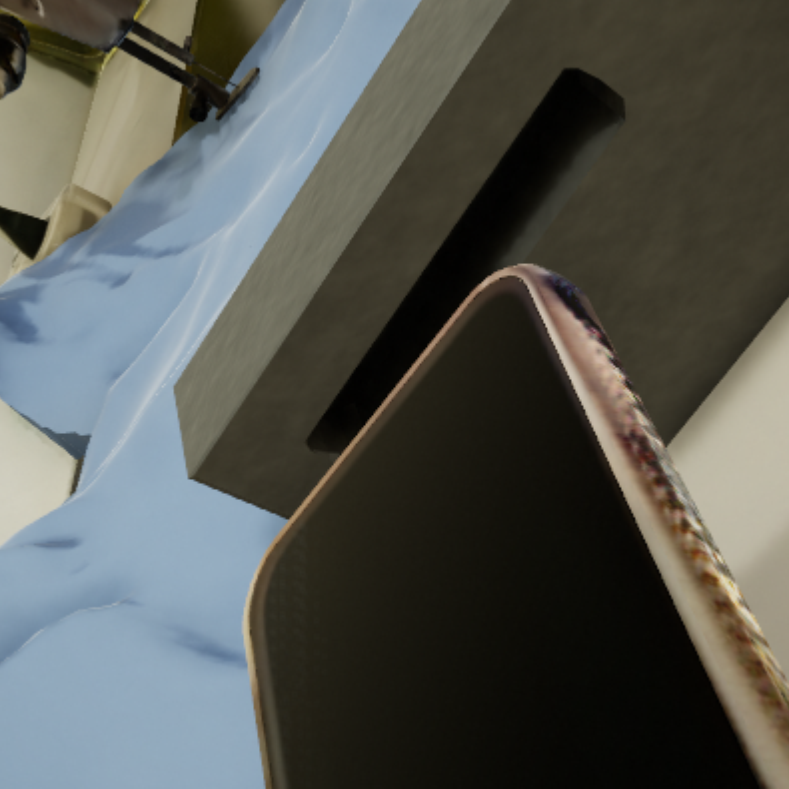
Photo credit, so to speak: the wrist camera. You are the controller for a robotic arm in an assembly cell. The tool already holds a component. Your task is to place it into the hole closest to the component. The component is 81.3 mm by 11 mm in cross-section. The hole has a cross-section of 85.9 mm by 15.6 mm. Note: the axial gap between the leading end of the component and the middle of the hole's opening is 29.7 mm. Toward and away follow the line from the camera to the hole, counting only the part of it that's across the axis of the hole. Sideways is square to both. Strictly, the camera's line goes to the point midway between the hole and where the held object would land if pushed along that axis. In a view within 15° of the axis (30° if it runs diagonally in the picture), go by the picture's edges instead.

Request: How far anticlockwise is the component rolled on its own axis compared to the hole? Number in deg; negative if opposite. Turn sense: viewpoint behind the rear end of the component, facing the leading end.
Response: 0.3

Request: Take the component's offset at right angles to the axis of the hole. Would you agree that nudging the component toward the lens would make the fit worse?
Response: No

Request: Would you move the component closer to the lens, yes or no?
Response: Yes

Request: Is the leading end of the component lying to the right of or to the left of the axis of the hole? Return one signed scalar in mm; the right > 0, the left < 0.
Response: -22.8

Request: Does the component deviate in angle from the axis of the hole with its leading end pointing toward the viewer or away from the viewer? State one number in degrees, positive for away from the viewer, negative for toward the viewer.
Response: -4.4

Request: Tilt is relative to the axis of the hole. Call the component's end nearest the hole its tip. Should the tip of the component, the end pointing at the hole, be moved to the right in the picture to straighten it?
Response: No
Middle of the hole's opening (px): [461, 283]
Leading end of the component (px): [388, 430]
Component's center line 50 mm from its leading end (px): [456, 663]
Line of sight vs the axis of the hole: 30.1°
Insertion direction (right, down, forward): [-0.22, -0.49, 0.84]
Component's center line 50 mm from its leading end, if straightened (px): [475, 631]
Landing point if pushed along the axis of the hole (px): [352, 345]
